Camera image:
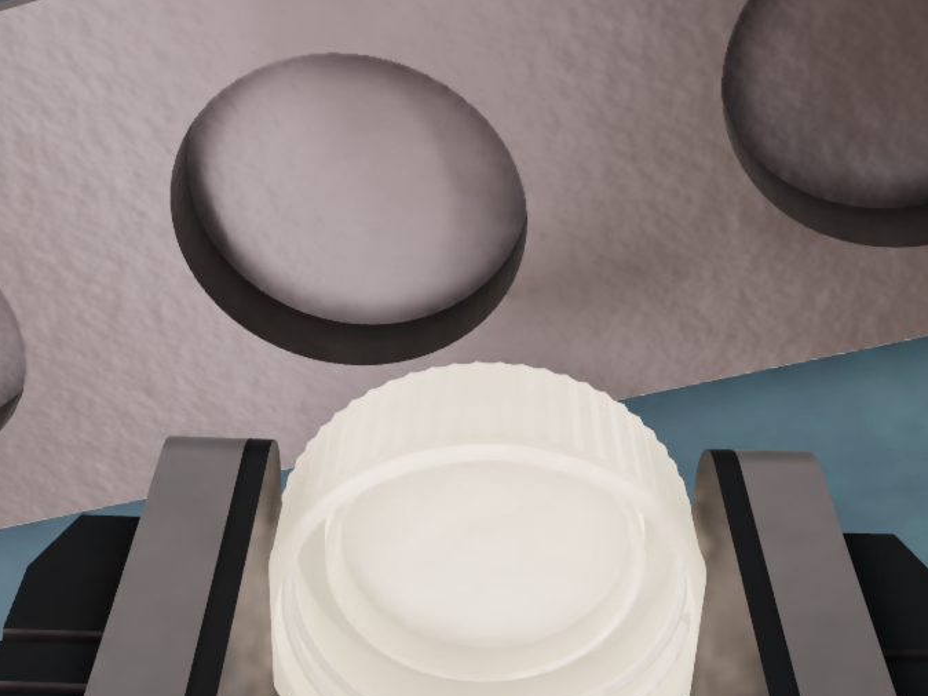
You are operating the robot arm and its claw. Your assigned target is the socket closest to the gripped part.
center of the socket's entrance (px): (348, 219)
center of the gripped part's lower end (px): (484, 528)
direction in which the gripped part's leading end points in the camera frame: [0.00, -0.51, 0.86]
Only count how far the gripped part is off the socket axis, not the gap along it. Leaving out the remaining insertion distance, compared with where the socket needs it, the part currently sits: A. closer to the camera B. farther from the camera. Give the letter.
B
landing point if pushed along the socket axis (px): (504, 308)
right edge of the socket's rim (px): (524, 249)
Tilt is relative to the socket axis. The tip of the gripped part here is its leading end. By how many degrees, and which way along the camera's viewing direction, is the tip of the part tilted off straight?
3.9° away from the camera
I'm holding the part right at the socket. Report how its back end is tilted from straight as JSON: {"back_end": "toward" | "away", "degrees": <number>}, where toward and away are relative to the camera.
{"back_end": "toward", "degrees": 3.9}
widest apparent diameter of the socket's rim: 360 px
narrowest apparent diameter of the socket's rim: 306 px
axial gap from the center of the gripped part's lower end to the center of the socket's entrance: 28.5 mm
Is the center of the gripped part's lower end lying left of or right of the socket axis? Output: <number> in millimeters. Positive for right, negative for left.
+14.3
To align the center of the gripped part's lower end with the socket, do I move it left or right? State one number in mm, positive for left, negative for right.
+14.3
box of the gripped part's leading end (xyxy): [280, 355, 689, 679]
